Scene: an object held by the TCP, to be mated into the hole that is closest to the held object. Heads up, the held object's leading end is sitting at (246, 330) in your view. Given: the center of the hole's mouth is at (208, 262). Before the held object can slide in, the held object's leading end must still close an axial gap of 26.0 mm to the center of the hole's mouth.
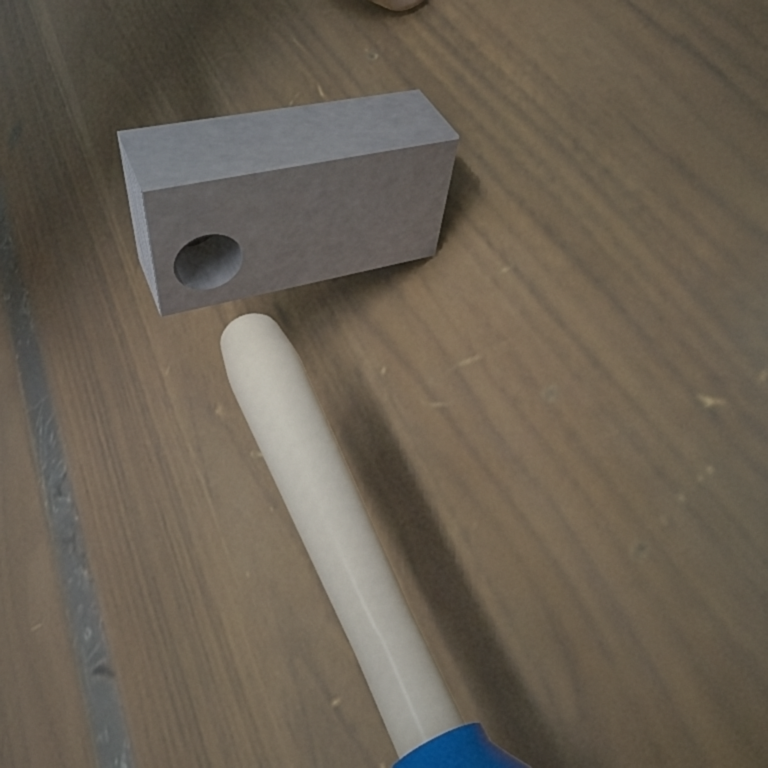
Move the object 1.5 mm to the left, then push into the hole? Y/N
Yes. It's already straight, so go ahead.
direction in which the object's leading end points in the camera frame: [-0.40, -0.72, 0.57]
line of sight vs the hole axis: 43°
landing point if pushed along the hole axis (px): (214, 261)
